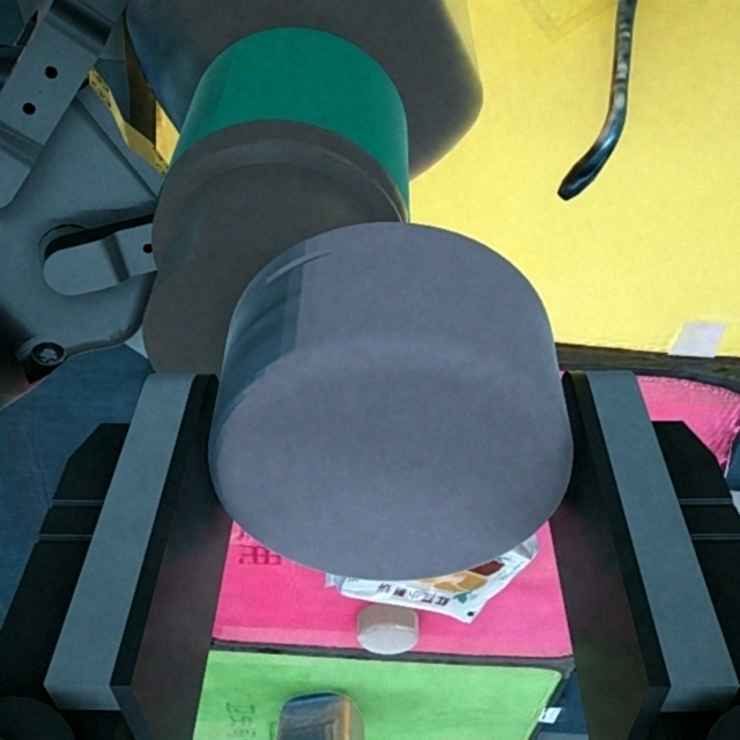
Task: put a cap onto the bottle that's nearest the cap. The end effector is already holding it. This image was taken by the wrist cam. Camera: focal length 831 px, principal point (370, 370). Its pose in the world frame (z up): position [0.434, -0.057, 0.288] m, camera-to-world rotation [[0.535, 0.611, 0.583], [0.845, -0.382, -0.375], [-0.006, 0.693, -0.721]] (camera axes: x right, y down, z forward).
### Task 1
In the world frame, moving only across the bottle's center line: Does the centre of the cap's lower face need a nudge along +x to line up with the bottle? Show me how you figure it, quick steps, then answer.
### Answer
Move right ≈ -15.5 mm, along [0.60, 0.80, 0.00]
Move to the far side ≈ 4.1 mm, along [0.80, -0.60, 0.00]
x: -15.5 × 0.6 + 4.1 × 0.8 = -6.0 mm
Answer: no
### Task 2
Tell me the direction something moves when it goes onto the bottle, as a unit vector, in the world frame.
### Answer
[0.00, 0.00, -1.00]
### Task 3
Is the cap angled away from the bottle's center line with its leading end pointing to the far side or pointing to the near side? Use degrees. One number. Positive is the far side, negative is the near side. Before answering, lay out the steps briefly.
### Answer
If it were straight, the cap would be seen about 43° from end-on
It's seen about 42° from end-on
Its back end leans 43 - 42 = 1° to the near side, so its leading end points to the far side
Answer: 1
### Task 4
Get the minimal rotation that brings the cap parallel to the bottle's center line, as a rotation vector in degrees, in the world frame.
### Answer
[0, 1, 0]
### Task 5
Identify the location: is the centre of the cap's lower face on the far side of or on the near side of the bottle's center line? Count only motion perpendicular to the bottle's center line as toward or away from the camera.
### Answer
near side
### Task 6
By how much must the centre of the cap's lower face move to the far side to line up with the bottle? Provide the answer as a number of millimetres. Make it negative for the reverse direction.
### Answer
4.1
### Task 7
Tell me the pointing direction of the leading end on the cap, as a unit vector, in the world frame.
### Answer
[0.02, 0.00, -1.00]
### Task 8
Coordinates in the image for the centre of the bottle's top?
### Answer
(265, 350)
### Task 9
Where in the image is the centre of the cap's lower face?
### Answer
(389, 356)
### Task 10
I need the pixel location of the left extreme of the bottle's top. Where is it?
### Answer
(141, 341)
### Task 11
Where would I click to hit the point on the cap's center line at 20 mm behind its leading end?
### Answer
(389, 483)
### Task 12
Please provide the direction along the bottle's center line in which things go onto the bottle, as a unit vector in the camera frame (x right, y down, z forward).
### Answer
[0.01, -0.69, 0.72]
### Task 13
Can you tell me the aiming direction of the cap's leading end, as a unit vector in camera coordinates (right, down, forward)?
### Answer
[0.02, -0.68, 0.74]
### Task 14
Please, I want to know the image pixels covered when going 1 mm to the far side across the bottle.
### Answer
5.7
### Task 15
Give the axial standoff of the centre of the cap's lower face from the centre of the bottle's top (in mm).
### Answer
4.1 mm
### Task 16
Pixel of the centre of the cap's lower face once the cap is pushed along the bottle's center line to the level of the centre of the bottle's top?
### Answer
(389, 334)
